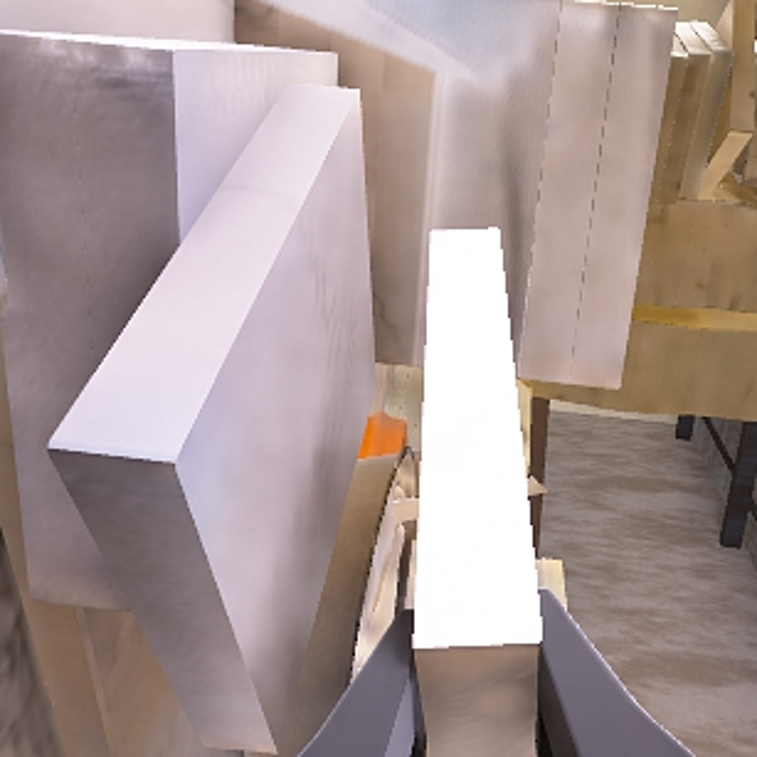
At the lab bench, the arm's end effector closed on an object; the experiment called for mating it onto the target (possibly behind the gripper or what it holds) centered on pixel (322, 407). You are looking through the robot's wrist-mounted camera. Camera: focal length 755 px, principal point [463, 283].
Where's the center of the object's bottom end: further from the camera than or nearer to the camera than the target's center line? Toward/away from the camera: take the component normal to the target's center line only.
further
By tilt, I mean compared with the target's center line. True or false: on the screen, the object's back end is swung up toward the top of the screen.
True
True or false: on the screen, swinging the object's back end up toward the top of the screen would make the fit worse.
True
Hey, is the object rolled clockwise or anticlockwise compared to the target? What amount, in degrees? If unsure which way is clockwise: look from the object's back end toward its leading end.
6 deg clockwise
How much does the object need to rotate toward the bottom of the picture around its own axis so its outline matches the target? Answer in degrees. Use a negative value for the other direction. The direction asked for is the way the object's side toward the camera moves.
+6
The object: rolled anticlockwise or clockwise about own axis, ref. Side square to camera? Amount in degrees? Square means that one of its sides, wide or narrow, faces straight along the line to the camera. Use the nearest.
35 deg clockwise
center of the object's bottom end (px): [442, 545]
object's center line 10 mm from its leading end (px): [490, 543]
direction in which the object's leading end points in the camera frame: [-1.00, 0.04, 0.01]
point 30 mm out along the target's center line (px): [467, 424]
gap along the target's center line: 27.4 mm
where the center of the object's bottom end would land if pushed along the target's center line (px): [311, 529]
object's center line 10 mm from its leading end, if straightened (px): [490, 551]
